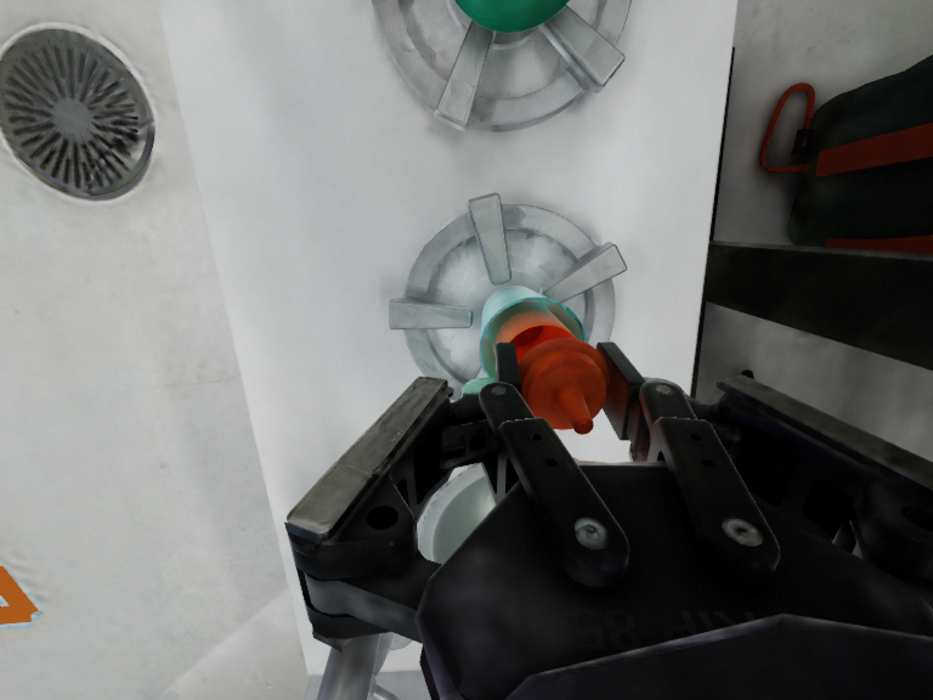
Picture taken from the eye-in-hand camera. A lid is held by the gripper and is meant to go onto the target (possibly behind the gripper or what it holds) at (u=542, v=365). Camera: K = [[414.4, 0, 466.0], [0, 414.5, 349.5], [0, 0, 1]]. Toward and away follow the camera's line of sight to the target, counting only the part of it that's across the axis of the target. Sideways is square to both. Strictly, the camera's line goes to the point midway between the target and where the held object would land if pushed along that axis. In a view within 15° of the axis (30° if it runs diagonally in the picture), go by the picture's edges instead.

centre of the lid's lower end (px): [559, 382]
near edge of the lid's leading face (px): [537, 344]
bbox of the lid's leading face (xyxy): [512, 337, 607, 423]
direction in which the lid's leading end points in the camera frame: [-0.04, -0.38, 0.93]
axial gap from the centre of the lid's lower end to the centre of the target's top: 17.7 mm
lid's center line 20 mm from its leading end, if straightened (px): [573, 405]
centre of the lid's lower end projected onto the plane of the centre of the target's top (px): [549, 366]
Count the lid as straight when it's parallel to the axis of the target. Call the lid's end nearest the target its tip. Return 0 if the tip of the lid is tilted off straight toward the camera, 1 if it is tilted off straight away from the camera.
0
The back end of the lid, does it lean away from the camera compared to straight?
Yes
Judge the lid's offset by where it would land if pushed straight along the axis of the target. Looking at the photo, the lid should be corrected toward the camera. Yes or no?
Yes
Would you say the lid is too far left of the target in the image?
No
